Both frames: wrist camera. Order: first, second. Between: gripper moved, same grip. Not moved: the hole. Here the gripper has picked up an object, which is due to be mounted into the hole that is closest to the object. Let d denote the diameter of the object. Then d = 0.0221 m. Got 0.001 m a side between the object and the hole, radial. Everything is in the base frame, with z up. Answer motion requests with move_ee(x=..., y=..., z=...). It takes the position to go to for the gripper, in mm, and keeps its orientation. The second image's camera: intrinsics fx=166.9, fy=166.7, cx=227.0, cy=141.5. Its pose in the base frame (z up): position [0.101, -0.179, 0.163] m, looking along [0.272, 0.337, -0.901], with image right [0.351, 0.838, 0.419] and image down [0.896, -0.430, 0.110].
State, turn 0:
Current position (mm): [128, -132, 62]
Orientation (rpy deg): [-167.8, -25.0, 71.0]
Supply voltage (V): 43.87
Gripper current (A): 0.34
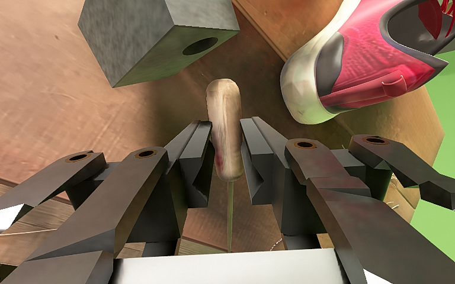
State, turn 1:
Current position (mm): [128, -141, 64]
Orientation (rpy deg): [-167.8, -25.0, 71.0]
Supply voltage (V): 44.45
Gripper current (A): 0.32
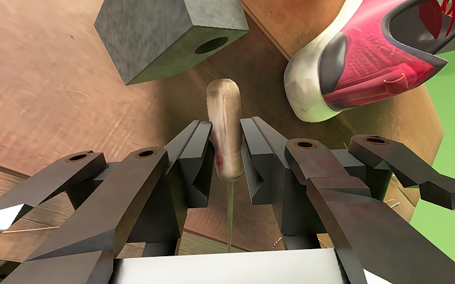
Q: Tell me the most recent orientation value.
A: [-167.8, -25.0, 71.0]
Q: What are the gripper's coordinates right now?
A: [128, -141, 64]
